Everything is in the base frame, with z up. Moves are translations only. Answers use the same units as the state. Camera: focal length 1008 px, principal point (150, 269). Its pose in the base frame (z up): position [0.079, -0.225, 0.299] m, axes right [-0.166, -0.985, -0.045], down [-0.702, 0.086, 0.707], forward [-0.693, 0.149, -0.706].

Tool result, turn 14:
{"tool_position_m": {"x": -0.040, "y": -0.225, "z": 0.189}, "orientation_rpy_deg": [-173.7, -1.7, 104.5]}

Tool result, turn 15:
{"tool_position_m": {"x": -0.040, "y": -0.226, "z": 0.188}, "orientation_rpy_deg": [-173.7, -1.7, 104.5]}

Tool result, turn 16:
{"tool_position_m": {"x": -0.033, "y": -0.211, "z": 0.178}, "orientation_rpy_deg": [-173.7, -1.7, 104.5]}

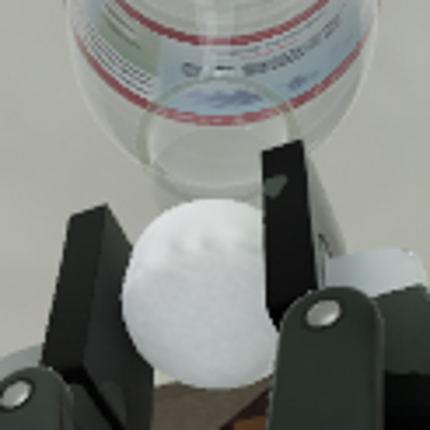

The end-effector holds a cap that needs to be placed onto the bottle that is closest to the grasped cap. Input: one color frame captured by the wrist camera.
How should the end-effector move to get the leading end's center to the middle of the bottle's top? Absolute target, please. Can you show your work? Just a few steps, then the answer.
Now at {"x": -0.033, "y": -0.211, "z": 0.178}
Move by {"x": 0.009, "y": -0.001, "z": -0.013}
x: -0.033 + 0.009 = -0.024
y: -0.211 - 0.001 = -0.212
z: 0.178 - 0.013 = 0.165
Answer: {"x": -0.024, "y": -0.212, "z": 0.165}

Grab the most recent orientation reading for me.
[-173.7, -1.7, 104.5]
